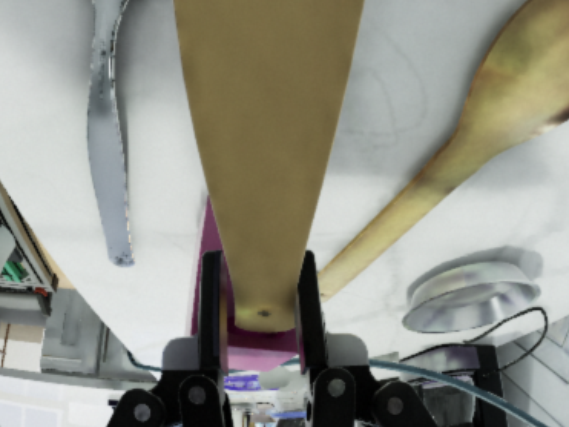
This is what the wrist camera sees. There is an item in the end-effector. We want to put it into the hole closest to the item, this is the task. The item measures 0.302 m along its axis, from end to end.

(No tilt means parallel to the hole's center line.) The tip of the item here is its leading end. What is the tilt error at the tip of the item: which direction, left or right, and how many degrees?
Right, 18°
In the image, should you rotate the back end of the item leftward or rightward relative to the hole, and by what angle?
Rightward, 18°
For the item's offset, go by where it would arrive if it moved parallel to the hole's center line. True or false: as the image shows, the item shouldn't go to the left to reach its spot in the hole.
False
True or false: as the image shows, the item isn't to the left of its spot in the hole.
True
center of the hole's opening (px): (254, 327)
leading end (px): (265, 325)
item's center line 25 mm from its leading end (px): (265, 305)
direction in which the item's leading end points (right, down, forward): [-0.08, 0.37, 0.92]
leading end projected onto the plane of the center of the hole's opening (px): (263, 327)
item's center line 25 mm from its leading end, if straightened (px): (286, 305)
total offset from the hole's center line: 3.9 mm
